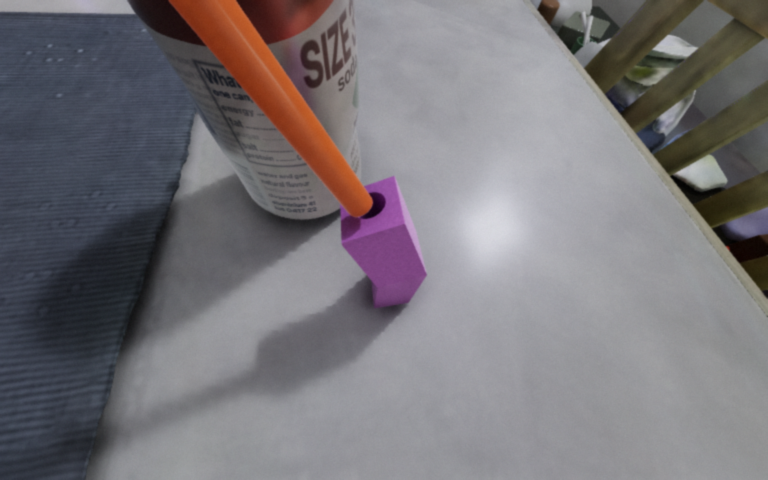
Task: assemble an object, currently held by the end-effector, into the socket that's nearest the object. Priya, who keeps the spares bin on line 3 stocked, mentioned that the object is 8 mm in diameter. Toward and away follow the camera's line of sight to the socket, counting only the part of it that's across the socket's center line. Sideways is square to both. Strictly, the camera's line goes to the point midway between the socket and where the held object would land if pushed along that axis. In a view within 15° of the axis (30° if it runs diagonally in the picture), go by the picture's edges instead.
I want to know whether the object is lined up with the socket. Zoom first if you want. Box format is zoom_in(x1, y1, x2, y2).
zoom_in(290, 130, 440, 280)
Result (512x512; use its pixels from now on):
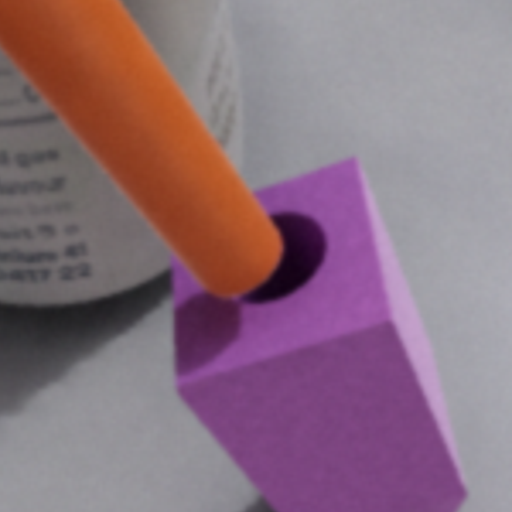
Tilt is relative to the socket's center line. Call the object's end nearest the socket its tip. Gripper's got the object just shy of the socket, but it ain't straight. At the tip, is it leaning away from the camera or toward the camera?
Toward
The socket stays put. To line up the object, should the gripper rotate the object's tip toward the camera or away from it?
Rotate the tip 3° away from the camera.
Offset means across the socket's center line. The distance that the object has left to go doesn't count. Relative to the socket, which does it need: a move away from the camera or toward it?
away
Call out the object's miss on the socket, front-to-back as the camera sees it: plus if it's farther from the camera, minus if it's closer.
-2.9 mm
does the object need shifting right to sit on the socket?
yes
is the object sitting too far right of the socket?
no
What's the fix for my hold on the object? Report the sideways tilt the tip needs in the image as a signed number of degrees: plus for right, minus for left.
-5°
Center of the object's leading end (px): [241, 260]
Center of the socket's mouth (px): [270, 256]
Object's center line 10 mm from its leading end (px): [179, 179]
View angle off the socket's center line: 47°
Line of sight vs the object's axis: 51°
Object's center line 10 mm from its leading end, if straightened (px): [191, 176]
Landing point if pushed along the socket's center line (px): [259, 290]
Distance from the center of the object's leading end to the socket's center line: 3.8 mm
